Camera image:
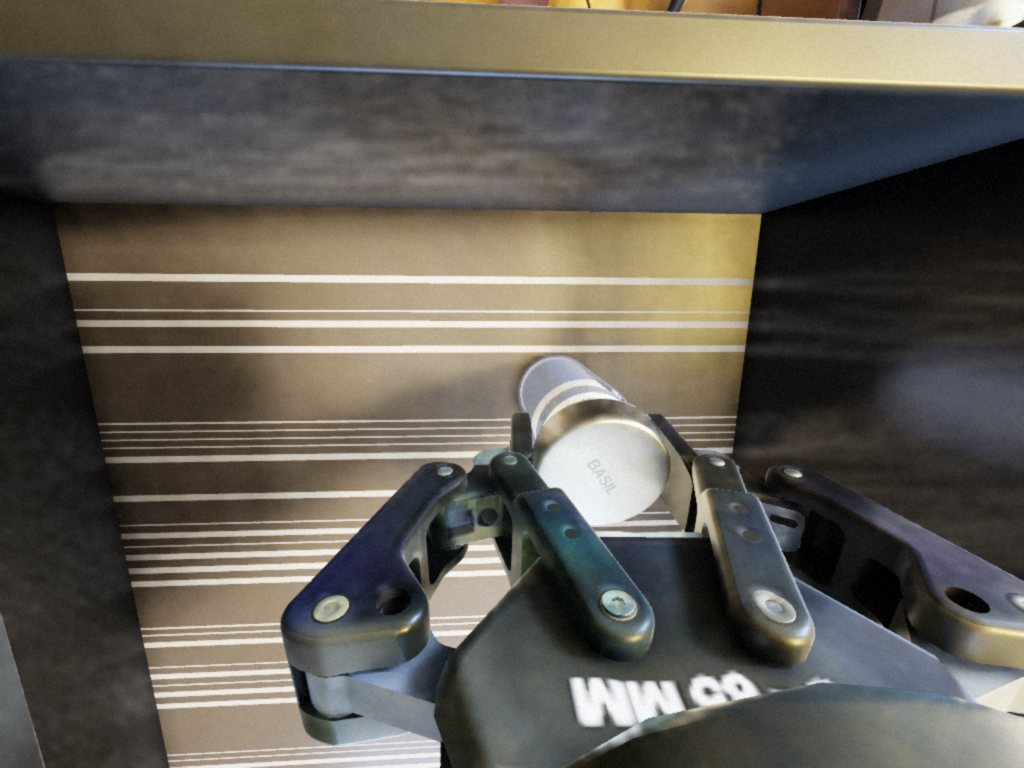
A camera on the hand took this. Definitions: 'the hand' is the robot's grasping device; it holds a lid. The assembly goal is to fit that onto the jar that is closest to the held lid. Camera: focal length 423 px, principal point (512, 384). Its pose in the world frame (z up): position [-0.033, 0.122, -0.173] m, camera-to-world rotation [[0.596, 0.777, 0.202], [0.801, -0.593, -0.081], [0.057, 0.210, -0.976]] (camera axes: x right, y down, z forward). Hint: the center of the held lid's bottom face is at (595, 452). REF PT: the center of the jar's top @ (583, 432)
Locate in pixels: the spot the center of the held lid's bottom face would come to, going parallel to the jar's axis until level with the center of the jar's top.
(580, 430)
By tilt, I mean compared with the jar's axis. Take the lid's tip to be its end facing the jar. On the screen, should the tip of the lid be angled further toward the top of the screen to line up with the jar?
No
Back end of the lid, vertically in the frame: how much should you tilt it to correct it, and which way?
15.1°, up
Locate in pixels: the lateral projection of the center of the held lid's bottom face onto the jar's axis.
(598, 453)
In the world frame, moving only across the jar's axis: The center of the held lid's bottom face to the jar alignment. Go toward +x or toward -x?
+x
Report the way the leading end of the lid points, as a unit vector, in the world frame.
[-0.19, 0.19, -0.96]
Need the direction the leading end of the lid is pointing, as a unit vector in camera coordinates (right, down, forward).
[-0.02, -0.46, 0.89]
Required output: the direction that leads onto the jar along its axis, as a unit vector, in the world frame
[0.00, 0.00, -1.00]
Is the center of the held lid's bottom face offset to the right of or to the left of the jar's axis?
left
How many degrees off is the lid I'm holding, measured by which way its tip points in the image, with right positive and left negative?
2.3°
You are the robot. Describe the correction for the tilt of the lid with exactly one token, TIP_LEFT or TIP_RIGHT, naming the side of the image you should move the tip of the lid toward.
TIP_LEFT
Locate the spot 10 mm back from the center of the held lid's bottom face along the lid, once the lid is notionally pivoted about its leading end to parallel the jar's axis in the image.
(602, 463)
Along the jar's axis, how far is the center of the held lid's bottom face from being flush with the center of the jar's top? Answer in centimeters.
2.42 cm
